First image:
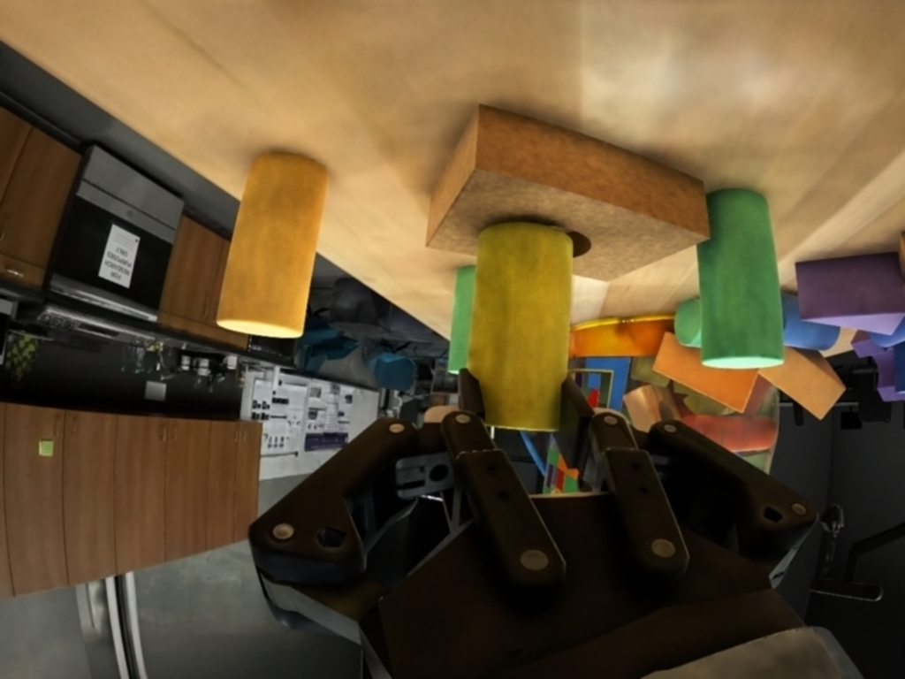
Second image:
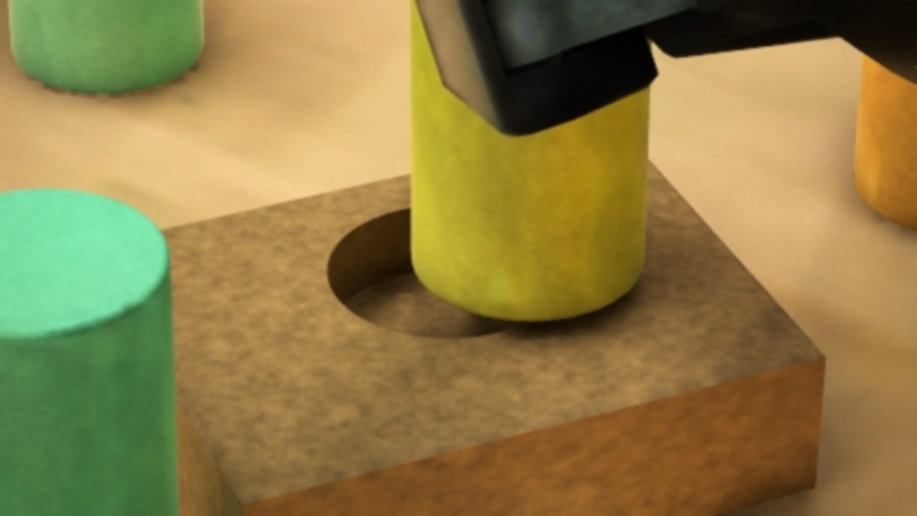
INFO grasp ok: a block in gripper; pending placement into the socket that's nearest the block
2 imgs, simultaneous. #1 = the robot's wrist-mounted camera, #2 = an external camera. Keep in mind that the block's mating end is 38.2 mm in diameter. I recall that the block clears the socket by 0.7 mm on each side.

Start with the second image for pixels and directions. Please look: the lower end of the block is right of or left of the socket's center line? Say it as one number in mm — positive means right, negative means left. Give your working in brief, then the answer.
Leading end at (527, 261), socket at (447, 269)
Gap along the axis ≈ 2.4 mm
Pushed straight in, it lands at (527, 273)
Its miss has a component of 79.9 px right
Scale that way ≈ 6.09 px/mm
Offset = 79.9 / 6.09 = 13.1 mm
Final answer: +13.1
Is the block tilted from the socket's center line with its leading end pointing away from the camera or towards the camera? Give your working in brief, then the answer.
If it were straight, the block would be seen about 56° from end-on
It's seen about 58° from end-on
Its back end leans 58 - 56 = 2° away from the camera, so its leading end points towards the camera
Final answer: Towards
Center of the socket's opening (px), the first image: (545, 244)
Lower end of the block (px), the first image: (525, 239)
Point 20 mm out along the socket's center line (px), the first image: (543, 289)
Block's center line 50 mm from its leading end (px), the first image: (517, 363)
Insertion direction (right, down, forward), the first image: [0.08, -0.99, 0.15]
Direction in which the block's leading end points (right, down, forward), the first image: [0.10, -0.99, 0.13]
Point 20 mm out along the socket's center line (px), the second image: (448, 167)
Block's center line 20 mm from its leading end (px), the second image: (529, 156)
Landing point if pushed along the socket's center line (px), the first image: (526, 234)
